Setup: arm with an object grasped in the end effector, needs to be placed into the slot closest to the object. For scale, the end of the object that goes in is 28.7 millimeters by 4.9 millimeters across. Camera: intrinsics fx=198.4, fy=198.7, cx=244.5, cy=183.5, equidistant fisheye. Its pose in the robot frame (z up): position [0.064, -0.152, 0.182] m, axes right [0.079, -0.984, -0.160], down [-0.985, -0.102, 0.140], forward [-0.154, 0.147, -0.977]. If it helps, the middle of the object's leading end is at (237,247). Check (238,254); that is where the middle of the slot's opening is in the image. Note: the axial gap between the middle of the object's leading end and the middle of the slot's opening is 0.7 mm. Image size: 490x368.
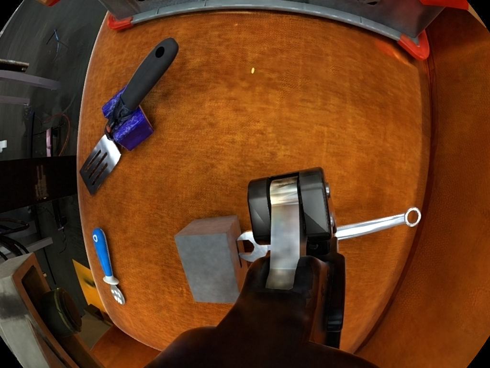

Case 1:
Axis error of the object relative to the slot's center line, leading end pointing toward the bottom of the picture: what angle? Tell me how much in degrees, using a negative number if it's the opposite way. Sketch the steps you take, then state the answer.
Leading end at (237,247)
50 mm back along its center line: (294,241)
If it were straight, that would be at (294,241)
The difference has a component of 0.8 px toward the top of the picture
At about 1.16 px/mm, that's 0.8 / 1.16 = 0.7 mm
Its rear end leans asin(0.7 / 50) = 1° that way, so its leading end points toward the bottom of the picture
Answer: 1
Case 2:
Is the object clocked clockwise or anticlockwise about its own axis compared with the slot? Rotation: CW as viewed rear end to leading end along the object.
Clockwise
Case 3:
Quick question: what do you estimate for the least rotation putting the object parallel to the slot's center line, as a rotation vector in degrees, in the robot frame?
[4, 1, -3]
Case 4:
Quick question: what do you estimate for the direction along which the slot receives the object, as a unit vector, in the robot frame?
[-0.24, 0.97, 0.00]
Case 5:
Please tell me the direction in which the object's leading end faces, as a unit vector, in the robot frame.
[-0.29, 0.95, -0.08]
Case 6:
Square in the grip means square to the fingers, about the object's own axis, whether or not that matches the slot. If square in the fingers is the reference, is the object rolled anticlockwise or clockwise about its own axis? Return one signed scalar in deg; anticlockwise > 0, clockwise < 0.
-8
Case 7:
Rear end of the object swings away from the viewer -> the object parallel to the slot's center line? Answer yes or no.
Yes
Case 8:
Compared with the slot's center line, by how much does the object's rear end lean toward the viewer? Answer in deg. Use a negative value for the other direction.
5
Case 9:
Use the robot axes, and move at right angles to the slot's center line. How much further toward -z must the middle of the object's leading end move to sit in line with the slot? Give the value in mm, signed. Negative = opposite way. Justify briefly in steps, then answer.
Move toward the bottom of the picture ≈ 6.1 mm, along [-0.87, -0.22, 0.44]
Move away from the viewer ≈ 4.5 mm, along [-0.43, -0.11, -0.90]
z: 6.1 × 0.44 + 4.5 × -0.9 = -1.4 mm
Answer: 1.4
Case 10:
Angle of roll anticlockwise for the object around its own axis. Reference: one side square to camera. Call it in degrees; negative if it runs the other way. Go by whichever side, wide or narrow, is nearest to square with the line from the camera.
17
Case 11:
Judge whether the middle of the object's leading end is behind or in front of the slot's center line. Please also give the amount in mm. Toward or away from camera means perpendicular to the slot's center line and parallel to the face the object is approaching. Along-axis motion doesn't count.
Unclear from this view: somewhere between 7.0 mm in front and 8.0 mm behind. I'd look again from closer, or from another side.
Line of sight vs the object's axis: 70 degrees
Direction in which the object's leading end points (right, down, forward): [-0.95, 0.18, 0.26]
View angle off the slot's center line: 76 degrees
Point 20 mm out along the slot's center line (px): (260,252)
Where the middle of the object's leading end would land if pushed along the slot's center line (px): (237,247)
